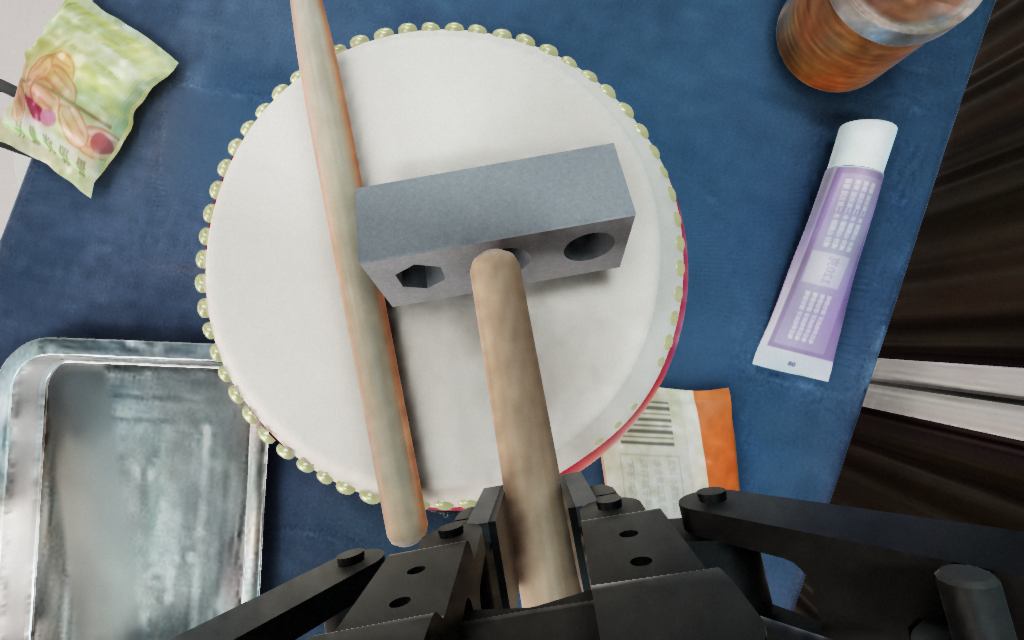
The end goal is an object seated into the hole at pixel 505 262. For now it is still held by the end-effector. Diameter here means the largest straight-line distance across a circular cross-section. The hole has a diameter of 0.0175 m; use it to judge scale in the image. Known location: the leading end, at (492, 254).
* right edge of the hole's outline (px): (530, 257)
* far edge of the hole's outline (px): (507, 274)
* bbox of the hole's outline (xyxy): [479, 248, 530, 274]
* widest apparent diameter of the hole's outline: 52 px
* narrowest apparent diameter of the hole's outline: 26 px
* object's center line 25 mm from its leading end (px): (505, 330)
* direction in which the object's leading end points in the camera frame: [-0.17, -0.94, 0.29]
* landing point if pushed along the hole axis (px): (491, 245)
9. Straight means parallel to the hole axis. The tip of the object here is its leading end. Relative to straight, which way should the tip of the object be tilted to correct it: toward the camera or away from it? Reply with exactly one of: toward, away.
away
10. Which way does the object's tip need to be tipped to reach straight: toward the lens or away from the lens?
Away from the lens, by 6°.
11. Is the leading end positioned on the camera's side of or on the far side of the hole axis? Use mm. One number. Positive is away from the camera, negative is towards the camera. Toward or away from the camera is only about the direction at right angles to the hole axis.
-12
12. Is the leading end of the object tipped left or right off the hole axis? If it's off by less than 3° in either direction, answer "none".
none
